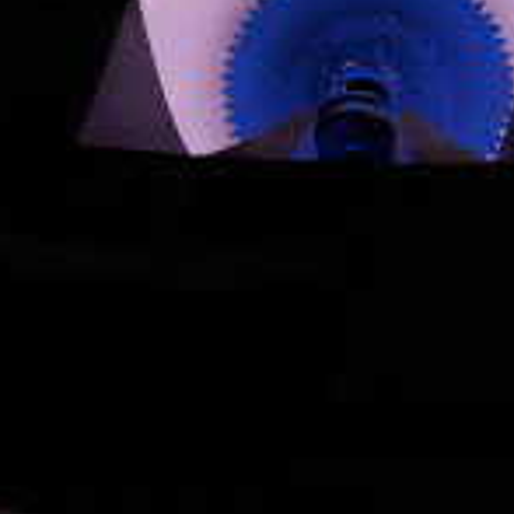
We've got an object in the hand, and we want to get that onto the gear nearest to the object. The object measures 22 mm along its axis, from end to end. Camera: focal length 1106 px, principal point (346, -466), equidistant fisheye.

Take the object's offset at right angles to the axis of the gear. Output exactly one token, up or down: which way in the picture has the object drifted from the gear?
down
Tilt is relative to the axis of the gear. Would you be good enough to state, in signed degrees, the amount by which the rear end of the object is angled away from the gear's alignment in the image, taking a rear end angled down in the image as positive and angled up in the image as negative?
+4°
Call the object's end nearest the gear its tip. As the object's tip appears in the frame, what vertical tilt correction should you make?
Tip tilted down
